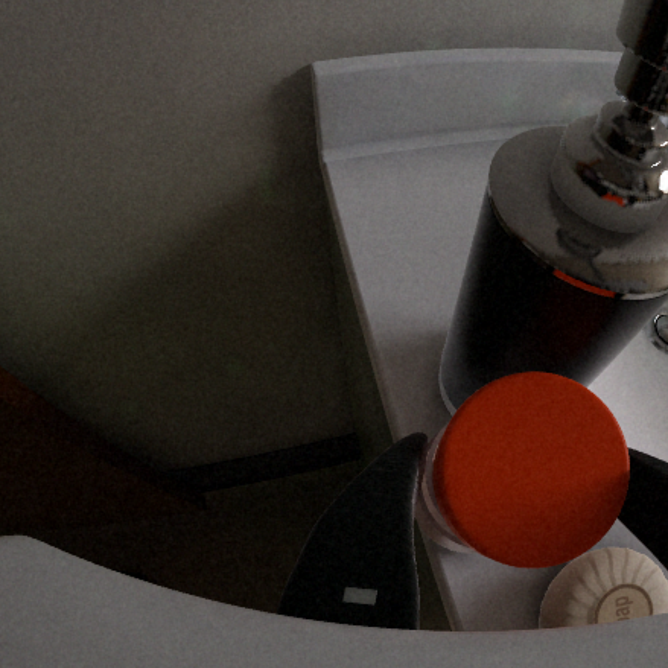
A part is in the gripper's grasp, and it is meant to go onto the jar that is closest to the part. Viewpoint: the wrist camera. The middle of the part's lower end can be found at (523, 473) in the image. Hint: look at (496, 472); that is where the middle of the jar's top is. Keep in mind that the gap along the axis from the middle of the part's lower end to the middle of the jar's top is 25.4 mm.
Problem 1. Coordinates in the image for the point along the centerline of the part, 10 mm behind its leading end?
(532, 470)
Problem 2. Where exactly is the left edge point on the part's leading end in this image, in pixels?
(432, 476)
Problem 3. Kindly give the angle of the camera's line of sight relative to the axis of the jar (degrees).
18.2
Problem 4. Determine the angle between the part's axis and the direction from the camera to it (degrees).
15.5
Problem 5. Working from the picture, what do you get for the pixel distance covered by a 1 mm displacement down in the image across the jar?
2.7
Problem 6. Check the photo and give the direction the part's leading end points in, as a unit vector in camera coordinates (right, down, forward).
[-0.01, 0.46, 0.89]
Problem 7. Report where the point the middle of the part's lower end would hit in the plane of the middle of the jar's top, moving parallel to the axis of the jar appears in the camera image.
(503, 488)
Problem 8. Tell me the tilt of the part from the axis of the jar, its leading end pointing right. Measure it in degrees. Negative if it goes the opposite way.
2.5
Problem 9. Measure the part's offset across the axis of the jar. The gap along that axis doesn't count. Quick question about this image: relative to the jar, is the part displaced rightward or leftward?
It's displaced rightward.
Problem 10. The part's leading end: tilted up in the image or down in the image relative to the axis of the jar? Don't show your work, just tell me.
up
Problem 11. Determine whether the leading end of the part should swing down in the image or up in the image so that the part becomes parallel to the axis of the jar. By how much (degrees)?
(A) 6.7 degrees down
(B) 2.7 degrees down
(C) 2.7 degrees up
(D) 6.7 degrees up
A
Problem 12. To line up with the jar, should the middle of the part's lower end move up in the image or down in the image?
up
